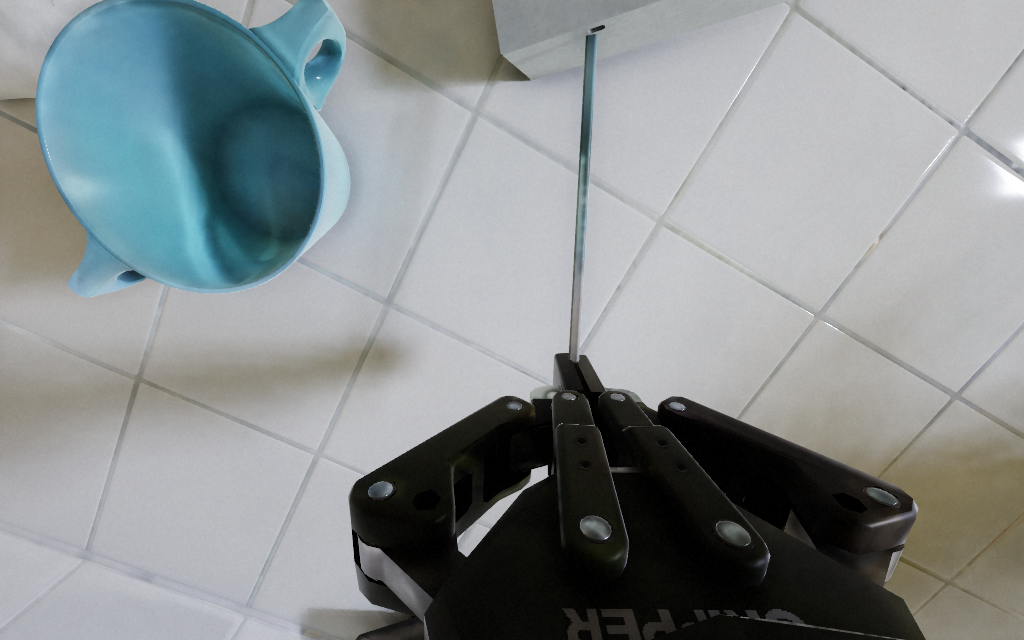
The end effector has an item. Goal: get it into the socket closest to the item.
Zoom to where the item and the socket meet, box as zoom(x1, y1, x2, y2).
zoom(530, 20, 640, 130)
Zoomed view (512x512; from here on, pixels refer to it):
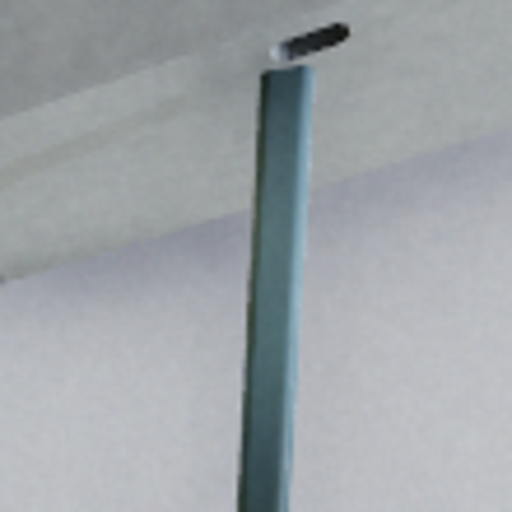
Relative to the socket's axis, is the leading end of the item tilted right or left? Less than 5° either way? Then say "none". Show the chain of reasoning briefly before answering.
Leading end at [287, 77]
20 mm back along its center line: [272, 338]
If it were straight, that would be at [314, 349]
The difference has a component of 40.3 px left
At about 12.51 px/mm, that's 40.3 / 12.51 = 3.2 mm
Its tail end leans asin(3.2 / 20) = 9° that way, so its leading end points right
So: Right
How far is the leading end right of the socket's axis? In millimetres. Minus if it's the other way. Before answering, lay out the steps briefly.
Leading end at [287, 77], socket at [310, 43]
Gap along the axis ≈ 1.3 mm
Pushed straight in, it lands at [285, 58]
Its miss has a component of 26.7 px left
Scale that way ≈ 13.14 px/mm
Offset = 26.7 / 13.14 = 2.0 mm
So: -2.0
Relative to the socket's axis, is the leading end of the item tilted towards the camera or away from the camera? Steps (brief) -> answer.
If it were straight, the item would be seen about 72° from end-on
It's seen about 61° from end-on
Its tail end leans 72 - 61 = 11° towards the camera, so its leading end points away from the camera
So: Away
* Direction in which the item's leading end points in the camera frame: [0.03, -0.99, -0.12]
